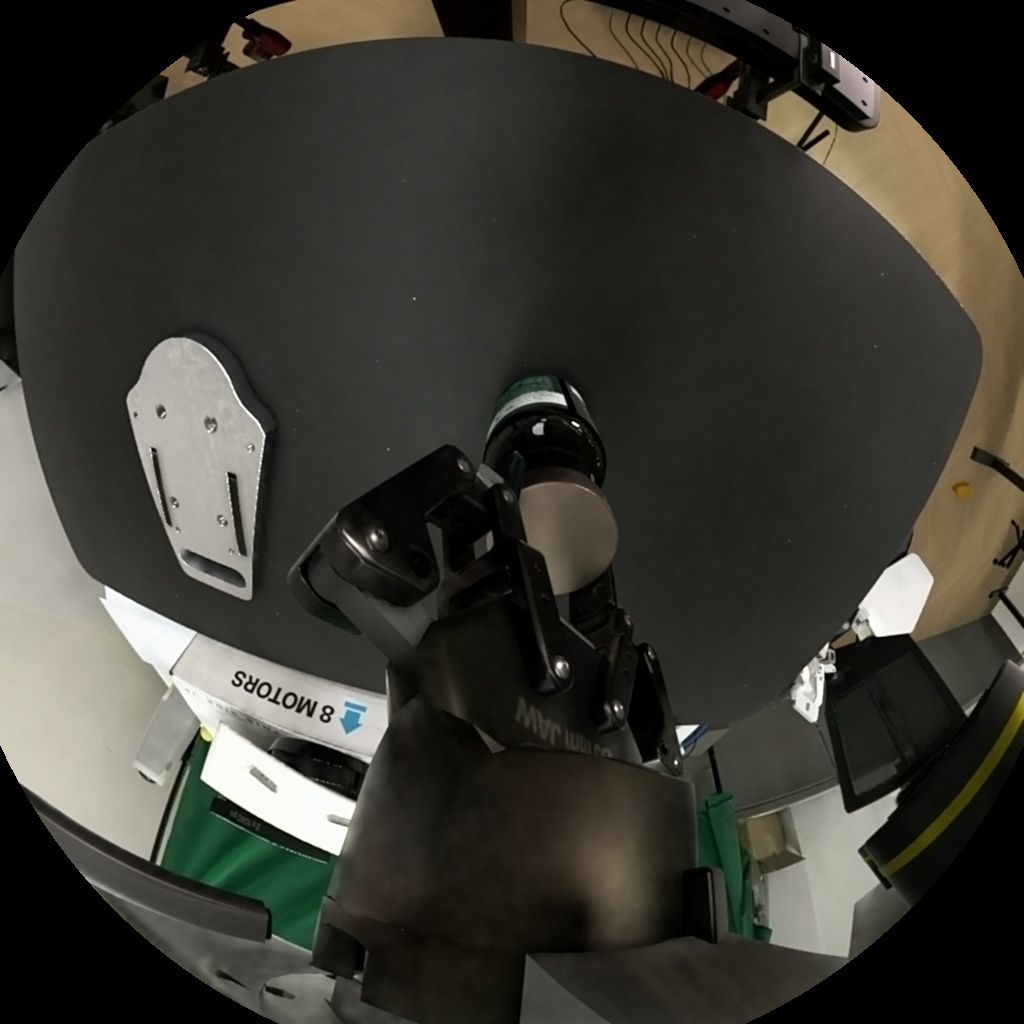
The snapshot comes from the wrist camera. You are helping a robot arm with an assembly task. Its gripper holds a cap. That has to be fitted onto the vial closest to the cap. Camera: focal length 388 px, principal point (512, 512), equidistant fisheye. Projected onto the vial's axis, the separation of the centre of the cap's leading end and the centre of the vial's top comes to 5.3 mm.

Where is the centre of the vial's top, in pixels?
(547, 495)

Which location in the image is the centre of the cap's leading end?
(550, 522)

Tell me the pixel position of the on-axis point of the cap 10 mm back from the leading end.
(551, 534)

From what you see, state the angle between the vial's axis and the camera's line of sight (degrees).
30

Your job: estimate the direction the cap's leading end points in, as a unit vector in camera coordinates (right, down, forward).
[0.03, -0.45, 0.89]

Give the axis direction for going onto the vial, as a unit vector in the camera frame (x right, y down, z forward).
[0.03, -0.53, 0.85]

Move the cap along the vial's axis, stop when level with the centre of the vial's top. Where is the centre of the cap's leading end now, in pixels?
(549, 516)

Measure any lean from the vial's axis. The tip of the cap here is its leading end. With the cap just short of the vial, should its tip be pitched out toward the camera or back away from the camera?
Out toward the camera

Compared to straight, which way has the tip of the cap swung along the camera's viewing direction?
Away from the camera

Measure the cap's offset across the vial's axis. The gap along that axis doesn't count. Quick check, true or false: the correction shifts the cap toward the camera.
True

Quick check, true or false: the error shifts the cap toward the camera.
False
